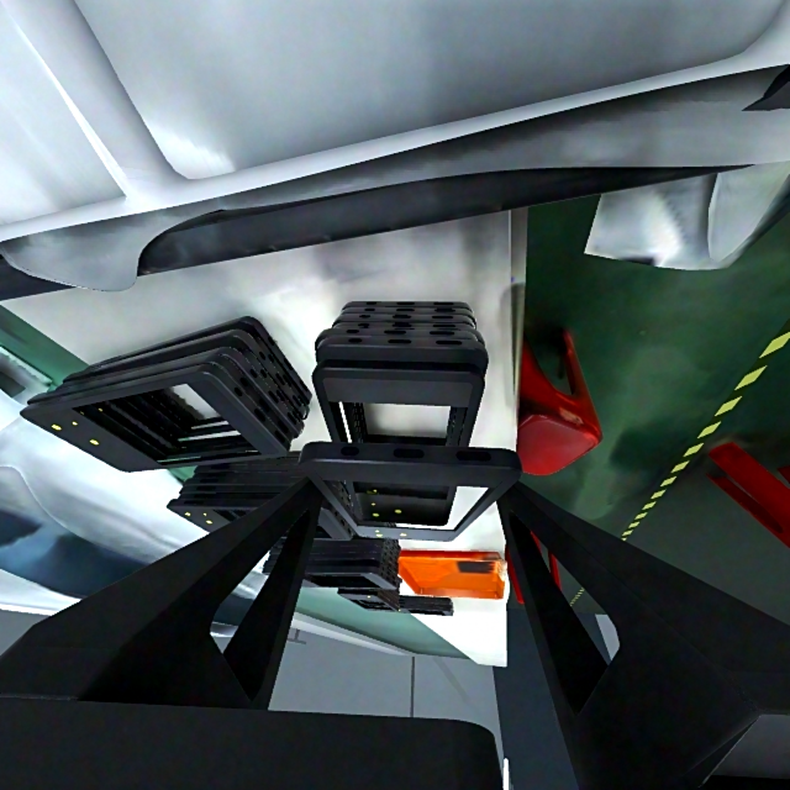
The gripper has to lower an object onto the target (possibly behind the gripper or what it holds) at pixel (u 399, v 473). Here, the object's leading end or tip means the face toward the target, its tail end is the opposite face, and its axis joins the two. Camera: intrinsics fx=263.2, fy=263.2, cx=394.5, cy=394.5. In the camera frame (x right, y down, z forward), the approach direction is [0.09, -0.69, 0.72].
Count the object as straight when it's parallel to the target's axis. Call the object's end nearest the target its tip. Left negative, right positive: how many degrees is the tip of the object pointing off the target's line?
-2°
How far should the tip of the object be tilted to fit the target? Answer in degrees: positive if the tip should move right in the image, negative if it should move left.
+2°
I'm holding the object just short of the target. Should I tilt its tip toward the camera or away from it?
Away from the camera.
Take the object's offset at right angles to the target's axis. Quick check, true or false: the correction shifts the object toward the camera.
True
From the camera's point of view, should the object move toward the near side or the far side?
Toward the near side.
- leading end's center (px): [406, 505]
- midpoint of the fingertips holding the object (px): [407, 483]
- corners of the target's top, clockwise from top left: [305, 367], [490, 372], [447, 527], [356, 520]
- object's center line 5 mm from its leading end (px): [406, 514]
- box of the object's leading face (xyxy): [296, 439, 526, 532]
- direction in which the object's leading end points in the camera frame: [0.05, -0.81, 0.59]
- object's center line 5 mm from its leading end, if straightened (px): [406, 514]
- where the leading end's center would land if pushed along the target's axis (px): [408, 476]
